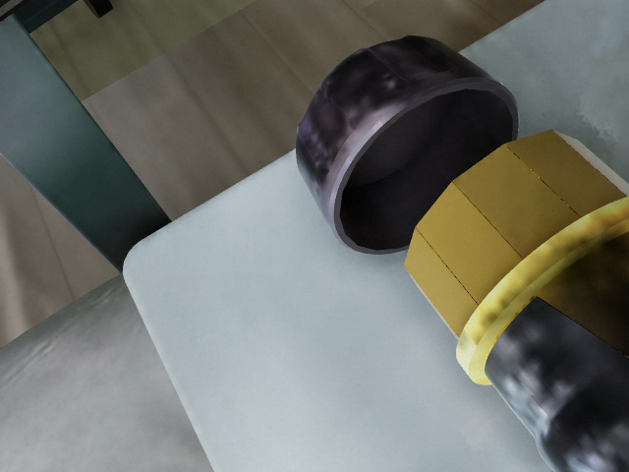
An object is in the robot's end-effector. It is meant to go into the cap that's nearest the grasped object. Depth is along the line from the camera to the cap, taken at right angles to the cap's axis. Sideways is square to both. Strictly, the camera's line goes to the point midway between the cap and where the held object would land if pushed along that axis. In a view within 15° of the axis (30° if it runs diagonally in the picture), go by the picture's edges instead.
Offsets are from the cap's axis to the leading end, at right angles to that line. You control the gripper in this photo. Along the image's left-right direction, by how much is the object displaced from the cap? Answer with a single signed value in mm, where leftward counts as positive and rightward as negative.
-5 mm
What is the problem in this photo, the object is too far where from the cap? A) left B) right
B
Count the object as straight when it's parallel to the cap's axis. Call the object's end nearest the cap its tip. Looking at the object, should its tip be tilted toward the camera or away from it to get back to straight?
away
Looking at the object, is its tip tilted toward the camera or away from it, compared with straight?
toward
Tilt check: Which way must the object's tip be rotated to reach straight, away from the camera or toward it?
The tip must be rotated 2° away from the camera.
